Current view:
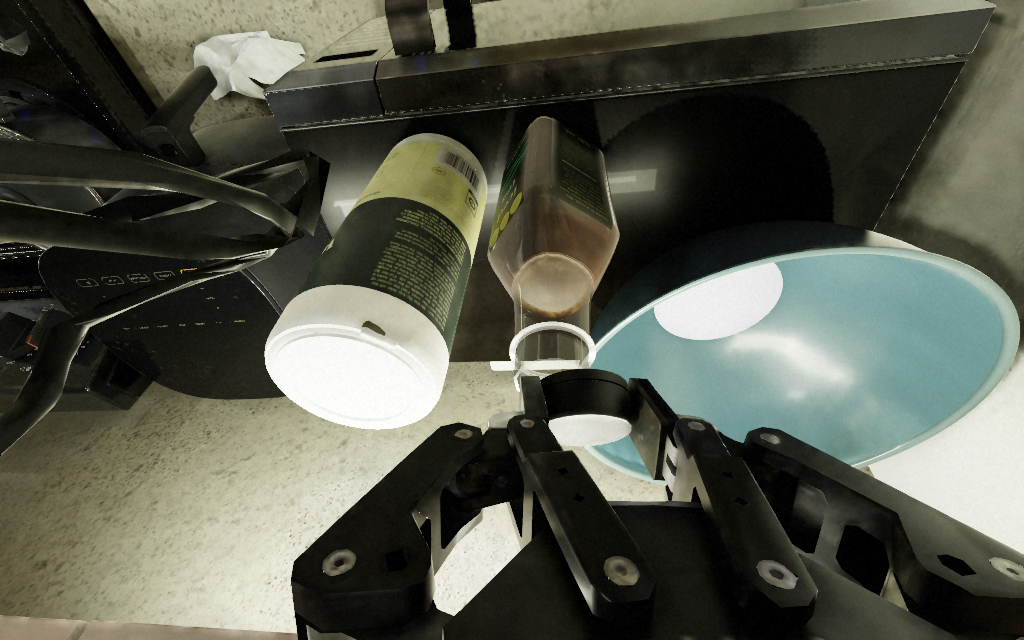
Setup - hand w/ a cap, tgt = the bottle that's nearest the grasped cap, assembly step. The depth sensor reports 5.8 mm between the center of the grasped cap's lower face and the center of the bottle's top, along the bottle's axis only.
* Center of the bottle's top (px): [551, 382]
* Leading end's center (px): [579, 389]
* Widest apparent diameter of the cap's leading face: 95 px
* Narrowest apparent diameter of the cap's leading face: 40 px
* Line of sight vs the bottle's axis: 53 degrees
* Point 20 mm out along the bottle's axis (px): [551, 423]
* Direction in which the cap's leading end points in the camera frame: [0.00, -0.82, 0.57]
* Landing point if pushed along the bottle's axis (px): [579, 377]
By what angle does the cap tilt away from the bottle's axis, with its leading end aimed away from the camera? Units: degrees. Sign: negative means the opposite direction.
-11
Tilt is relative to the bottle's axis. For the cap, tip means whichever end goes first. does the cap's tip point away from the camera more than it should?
no
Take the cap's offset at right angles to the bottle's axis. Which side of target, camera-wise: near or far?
Near.
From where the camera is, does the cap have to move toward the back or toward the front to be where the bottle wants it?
back
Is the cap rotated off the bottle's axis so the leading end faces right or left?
Left
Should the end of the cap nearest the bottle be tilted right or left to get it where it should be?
right
